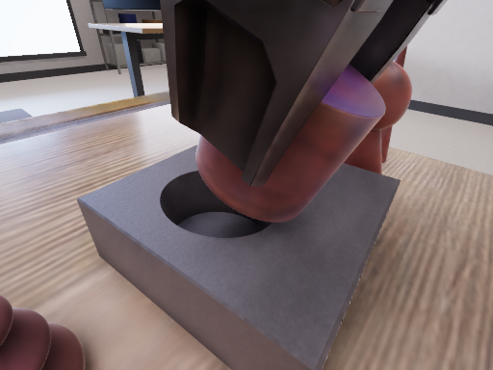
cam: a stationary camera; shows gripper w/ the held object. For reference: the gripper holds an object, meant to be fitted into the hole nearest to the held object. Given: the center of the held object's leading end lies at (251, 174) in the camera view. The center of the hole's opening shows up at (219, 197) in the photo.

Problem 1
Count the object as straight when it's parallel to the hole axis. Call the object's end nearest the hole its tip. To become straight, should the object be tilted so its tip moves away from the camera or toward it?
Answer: It should be tilted so its tip moves toward the camera.

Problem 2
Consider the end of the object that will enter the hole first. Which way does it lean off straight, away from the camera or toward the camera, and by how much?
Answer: Away from the camera, 16°

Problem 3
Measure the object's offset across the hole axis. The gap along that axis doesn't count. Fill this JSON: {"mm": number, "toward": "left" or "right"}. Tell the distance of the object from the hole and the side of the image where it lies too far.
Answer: {"mm": 11, "toward": "right"}

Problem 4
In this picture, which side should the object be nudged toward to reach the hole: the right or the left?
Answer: It should be nudged toward the left.

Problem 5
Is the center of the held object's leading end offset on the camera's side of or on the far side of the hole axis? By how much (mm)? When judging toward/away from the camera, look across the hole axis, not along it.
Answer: camera's side, 3 mm

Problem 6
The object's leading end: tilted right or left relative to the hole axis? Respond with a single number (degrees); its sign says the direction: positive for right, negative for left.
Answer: -18

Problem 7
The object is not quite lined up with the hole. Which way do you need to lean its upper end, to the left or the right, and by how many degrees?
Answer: To the left, 18°

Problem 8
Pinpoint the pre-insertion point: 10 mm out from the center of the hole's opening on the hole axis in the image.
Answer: (218, 174)

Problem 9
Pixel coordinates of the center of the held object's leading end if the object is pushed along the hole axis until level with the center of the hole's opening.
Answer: (250, 201)

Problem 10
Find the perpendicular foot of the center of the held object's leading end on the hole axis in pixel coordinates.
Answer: (217, 169)
